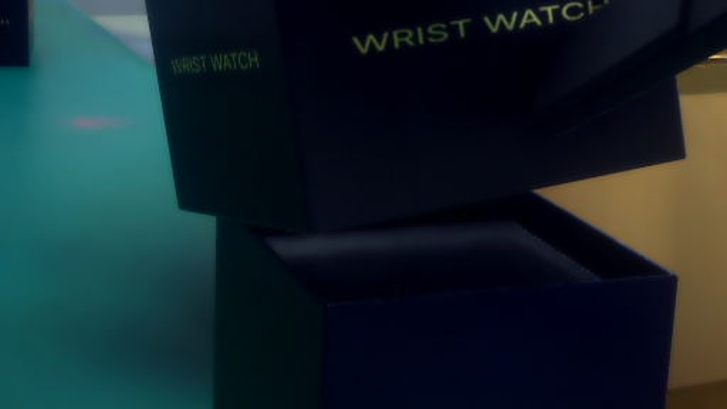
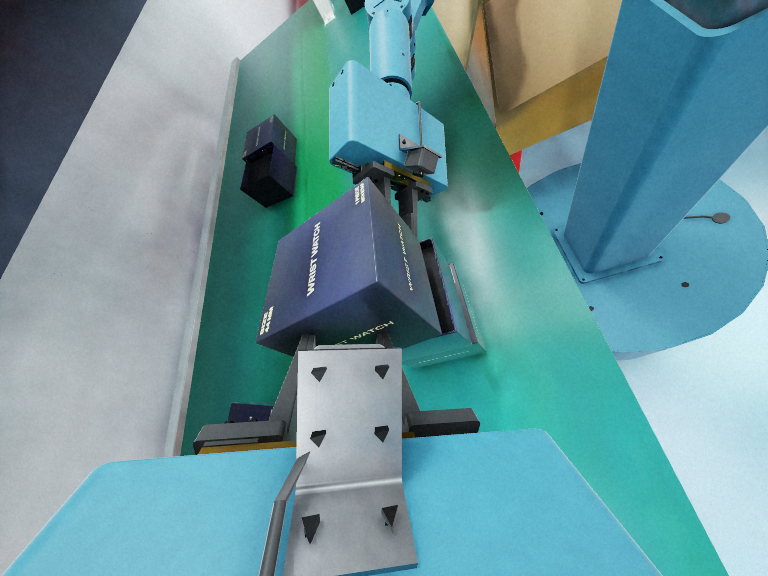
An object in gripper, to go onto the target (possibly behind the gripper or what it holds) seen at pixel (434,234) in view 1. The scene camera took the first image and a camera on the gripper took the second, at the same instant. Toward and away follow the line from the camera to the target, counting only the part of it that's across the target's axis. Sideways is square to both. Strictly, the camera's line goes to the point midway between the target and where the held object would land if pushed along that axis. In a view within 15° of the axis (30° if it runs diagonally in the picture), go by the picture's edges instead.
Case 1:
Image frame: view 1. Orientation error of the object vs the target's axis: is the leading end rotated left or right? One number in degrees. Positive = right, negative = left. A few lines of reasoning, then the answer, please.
Leading end at (417, 186)
30 mm back along its center line: (399, 61)
If it were straight, that would be at (423, 62)
The difference has a component of 24.6 px left
At about 4.25 px/mm, that's 24.6 / 4.25 = 5.8 mm
Its rear end leans asin(5.8 / 30) = 11° that way, so its leading end points right
Answer: 11
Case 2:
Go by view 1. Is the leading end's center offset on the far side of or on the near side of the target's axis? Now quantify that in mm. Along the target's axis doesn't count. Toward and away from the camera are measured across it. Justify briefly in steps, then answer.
View 1: leading end at (417, 186), target at (434, 234)
View 2: leading end at (379, 303), target at (395, 295)
Let g be the gap along the axis, d the offset away from view 1's camera, and s the offset to the right in view 1
s ≈ -4.7 mm
In view 1 it looks 11.2 mm out along the axis: 0.96 g + 0.29 d = 11.2
In view 2 it looks 12.7 mm across the axis (down is positive): -0.89 d - 0.45 s = 12.7
Solving: g = 15.3 mm, d = -11.9 mm
Answer: near side, 11.9 mm
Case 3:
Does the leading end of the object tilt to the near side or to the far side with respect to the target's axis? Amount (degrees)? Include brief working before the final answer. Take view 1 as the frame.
If it were straight, the object would be seen about 75° from end-on
It's seen about 83° from end-on
Its rear end leans 83 - 75 = 8° to the far side, so its leading end points to the near side
Answer: near side, 8 deg
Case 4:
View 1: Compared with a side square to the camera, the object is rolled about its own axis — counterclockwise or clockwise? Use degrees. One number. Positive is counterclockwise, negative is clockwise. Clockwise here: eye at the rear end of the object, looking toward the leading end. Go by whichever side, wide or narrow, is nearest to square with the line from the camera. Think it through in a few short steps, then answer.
Across its leading end, its midline runs from (236, 221) to (581, 153)
Square to the camera, that would run from (227, 213) to (608, 158)
So it's rolled about 25° counterclockwise
Answer: 25
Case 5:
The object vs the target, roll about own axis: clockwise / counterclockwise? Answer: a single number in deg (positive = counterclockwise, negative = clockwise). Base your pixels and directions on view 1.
4
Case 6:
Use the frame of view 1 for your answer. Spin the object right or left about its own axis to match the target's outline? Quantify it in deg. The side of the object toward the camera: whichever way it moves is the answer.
left, 4 deg
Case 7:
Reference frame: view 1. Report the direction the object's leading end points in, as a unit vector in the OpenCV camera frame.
[0.15, 0.98, 0.12]
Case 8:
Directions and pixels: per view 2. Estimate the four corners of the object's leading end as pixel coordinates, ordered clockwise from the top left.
(338, 282), (419, 239), (442, 334), (336, 373)
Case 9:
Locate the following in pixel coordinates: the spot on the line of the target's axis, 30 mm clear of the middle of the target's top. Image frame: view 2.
(379, 284)
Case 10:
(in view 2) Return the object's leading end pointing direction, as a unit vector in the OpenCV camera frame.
[0.56, 0.46, 0.68]
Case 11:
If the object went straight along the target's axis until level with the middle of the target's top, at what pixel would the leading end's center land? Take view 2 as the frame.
(387, 308)
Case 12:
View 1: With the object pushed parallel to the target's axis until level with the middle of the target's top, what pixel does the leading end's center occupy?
(414, 247)
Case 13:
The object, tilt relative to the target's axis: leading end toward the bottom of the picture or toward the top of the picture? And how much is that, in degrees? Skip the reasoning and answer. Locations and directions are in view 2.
down, 3 deg
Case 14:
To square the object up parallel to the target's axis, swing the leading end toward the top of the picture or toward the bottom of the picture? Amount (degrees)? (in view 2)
up, 3 deg
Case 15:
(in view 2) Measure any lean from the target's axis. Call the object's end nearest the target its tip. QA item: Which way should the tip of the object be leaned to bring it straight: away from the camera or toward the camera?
The tip should be leaned 14° away from the camera.
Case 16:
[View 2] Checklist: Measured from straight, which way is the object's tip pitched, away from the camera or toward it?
The tip is pitched 14° toward the camera.
